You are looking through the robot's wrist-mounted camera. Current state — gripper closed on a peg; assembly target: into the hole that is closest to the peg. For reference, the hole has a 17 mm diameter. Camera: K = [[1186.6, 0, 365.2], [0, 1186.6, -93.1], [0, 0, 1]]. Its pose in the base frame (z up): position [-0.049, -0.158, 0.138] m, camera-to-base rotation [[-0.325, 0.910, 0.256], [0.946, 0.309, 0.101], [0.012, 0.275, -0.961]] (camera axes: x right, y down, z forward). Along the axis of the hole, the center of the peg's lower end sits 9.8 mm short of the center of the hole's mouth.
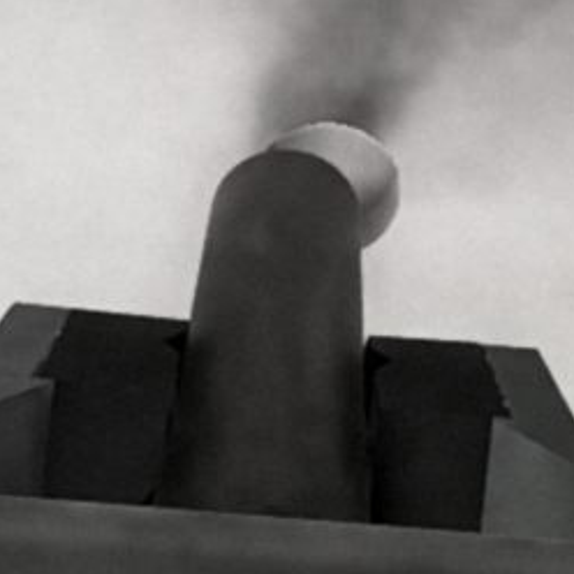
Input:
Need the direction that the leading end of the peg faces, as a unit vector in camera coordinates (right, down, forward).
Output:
[-0.02, -0.29, 0.96]

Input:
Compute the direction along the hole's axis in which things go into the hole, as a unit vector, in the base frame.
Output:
[0.00, 0.00, -1.00]

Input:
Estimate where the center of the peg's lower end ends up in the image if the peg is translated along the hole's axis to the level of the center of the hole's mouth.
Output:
[290, 169]

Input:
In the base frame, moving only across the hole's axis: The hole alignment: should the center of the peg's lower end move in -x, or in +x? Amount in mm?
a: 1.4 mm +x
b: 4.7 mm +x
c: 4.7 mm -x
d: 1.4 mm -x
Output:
a

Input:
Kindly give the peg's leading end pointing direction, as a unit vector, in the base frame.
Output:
[-0.01, -0.01, -1.00]

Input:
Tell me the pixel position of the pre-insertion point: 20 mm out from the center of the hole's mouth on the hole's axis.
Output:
[322, 293]

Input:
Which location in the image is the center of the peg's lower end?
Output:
[285, 214]

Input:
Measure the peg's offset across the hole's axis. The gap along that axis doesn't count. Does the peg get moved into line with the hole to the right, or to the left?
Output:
right

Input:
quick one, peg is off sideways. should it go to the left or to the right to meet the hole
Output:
to the right

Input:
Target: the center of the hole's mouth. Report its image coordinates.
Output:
[326, 192]

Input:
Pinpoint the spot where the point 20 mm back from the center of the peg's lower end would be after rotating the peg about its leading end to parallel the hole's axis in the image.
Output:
[274, 329]

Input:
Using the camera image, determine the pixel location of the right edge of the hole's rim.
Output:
[400, 196]

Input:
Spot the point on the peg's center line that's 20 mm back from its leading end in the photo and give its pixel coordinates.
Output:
[276, 332]

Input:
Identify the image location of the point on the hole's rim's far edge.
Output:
[321, 257]

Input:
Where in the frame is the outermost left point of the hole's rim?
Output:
[251, 187]

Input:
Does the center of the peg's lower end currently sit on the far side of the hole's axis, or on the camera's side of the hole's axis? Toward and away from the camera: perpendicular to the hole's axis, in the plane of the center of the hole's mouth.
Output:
Camera's side

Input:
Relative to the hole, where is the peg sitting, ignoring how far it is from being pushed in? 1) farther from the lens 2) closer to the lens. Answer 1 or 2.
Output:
2
